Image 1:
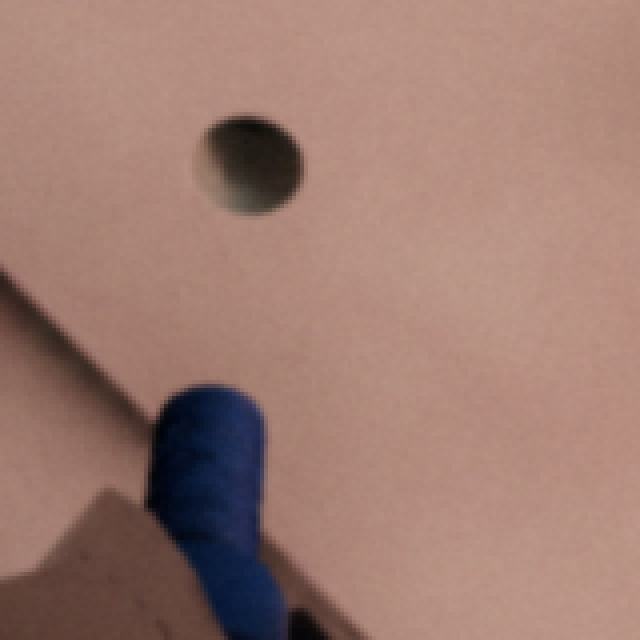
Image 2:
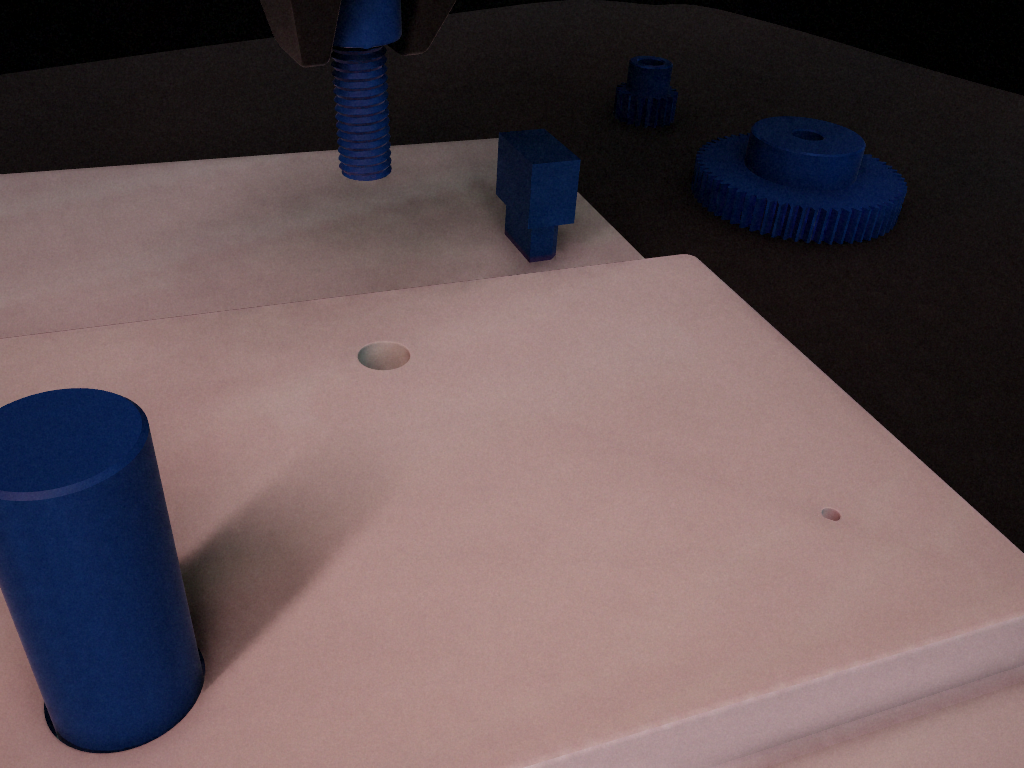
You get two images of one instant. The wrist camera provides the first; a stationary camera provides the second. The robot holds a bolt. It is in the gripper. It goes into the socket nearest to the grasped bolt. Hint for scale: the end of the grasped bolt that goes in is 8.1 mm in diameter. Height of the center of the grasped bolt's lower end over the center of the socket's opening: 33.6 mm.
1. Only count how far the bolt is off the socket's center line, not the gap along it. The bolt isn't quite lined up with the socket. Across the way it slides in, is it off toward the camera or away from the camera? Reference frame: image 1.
away
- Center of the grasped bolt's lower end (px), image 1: (210, 429)
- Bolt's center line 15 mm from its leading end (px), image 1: (197, 560)
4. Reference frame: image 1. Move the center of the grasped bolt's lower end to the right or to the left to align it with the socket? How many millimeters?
Right, 0.3 mm
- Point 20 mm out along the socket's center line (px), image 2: (381, 253)
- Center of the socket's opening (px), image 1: (246, 167)
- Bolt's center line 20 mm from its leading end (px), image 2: (357, 38)
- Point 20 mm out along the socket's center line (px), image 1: (230, 299)
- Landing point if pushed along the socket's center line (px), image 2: (372, 350)
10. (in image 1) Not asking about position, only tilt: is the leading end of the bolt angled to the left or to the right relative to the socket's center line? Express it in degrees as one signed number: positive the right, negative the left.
-1
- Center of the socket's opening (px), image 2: (383, 355)
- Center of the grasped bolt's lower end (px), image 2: (365, 170)
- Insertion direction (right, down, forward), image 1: [0.05, -0.57, 0.82]
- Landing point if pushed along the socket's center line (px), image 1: (240, 193)
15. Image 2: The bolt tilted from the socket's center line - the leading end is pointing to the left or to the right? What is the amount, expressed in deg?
Right, 1°
